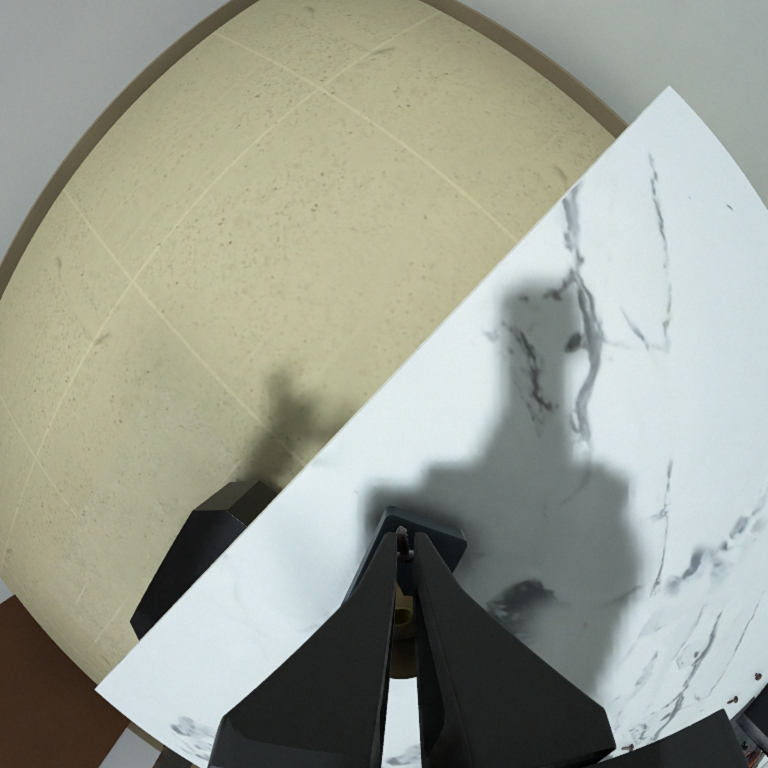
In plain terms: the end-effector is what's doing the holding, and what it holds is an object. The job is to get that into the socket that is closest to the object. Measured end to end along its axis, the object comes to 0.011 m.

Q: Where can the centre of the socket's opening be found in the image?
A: (398, 616)

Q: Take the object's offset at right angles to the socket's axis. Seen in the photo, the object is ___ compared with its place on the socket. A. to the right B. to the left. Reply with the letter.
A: A

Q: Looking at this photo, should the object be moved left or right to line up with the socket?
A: It should be moved left.

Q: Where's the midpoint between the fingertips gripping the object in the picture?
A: (404, 547)

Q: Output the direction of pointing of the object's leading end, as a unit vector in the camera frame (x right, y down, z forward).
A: [0.14, 0.99, -0.04]

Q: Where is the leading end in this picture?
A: (405, 561)

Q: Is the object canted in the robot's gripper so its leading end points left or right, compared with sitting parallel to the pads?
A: Right

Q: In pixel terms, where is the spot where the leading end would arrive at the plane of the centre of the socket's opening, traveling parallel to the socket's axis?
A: (411, 606)

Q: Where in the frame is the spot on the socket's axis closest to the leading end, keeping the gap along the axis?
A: (391, 570)

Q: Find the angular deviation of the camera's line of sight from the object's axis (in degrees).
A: 65°

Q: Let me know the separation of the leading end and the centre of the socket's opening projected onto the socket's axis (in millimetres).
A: 17.3 mm

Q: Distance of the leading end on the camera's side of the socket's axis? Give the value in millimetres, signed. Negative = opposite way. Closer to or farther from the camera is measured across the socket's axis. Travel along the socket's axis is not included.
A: -4.1

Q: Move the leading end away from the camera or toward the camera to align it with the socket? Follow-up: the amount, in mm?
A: Toward, 4.1 mm

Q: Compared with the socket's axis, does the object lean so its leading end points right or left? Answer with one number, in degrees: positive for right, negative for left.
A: 1

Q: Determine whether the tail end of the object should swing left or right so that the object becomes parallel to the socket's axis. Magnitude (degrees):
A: Right, 1°

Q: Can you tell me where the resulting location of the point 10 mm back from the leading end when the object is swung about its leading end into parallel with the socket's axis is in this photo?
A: (401, 531)

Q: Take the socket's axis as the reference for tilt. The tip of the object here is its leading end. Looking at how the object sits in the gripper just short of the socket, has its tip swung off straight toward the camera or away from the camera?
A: Its tip has swung 6° toward the camera.
